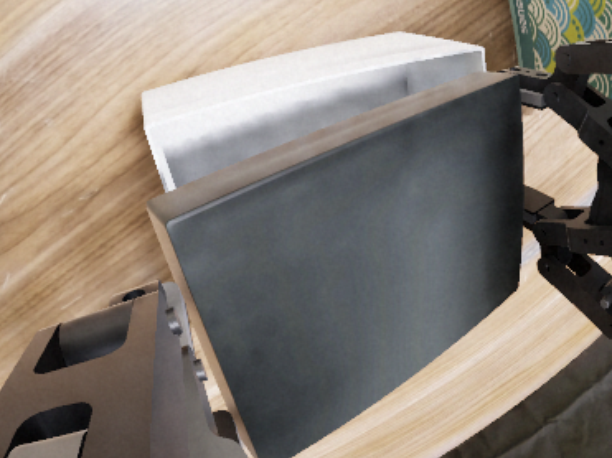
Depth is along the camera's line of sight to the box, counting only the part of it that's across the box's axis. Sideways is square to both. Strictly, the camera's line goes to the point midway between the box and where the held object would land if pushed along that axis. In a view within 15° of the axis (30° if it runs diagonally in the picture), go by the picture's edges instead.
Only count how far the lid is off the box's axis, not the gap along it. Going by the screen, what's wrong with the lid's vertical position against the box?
It's low

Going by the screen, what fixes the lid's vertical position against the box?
Bring it higher

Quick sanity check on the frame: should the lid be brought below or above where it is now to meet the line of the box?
Above

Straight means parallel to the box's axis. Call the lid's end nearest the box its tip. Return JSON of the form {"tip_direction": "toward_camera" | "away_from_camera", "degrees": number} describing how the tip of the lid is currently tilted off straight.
{"tip_direction": "toward_camera", "degrees": 5}

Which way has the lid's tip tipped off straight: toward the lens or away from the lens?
Toward the lens, by 5°.

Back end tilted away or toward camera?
away

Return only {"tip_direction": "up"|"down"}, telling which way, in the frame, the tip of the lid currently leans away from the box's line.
{"tip_direction": "down"}

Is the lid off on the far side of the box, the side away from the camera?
Yes

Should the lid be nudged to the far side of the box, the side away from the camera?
No
